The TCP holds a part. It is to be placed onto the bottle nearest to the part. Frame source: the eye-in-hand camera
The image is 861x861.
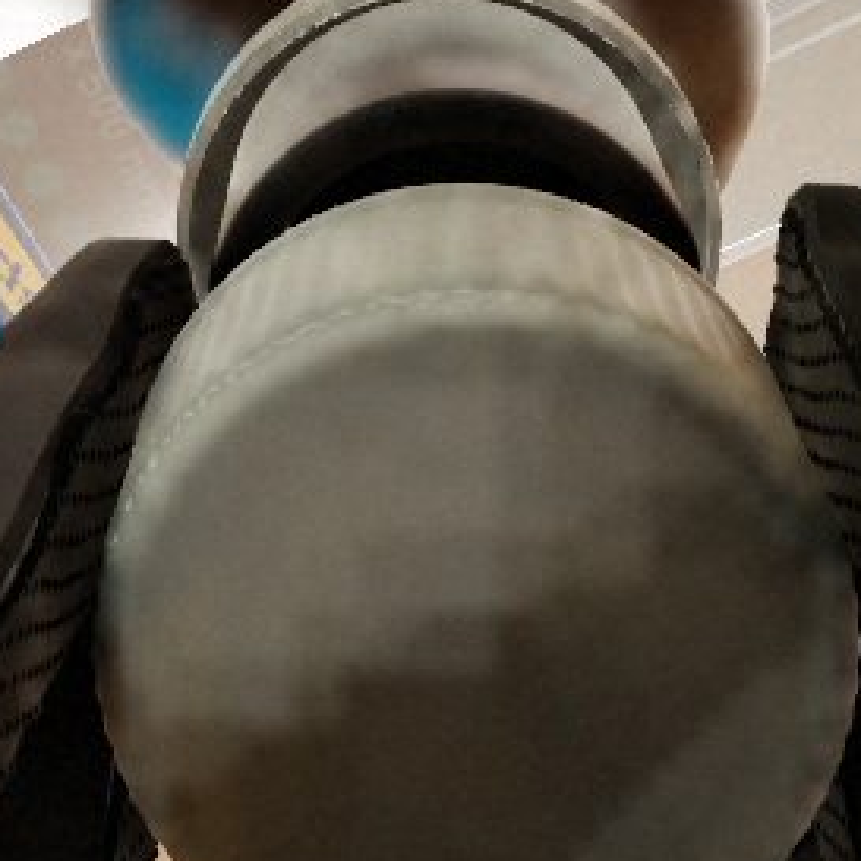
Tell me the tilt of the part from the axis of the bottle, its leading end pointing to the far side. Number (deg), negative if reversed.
4.7

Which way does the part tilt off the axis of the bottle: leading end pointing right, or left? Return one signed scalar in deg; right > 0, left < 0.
0.3

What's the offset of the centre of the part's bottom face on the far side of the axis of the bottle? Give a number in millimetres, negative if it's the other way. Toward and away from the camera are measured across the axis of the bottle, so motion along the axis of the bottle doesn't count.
5.2

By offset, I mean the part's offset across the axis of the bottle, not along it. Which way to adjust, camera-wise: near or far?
Near.
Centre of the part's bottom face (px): (464, 508)
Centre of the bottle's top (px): (457, 334)
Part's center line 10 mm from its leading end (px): (471, 615)
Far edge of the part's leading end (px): (491, 822)
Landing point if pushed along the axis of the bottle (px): (457, 434)
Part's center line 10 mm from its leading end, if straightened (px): (474, 634)
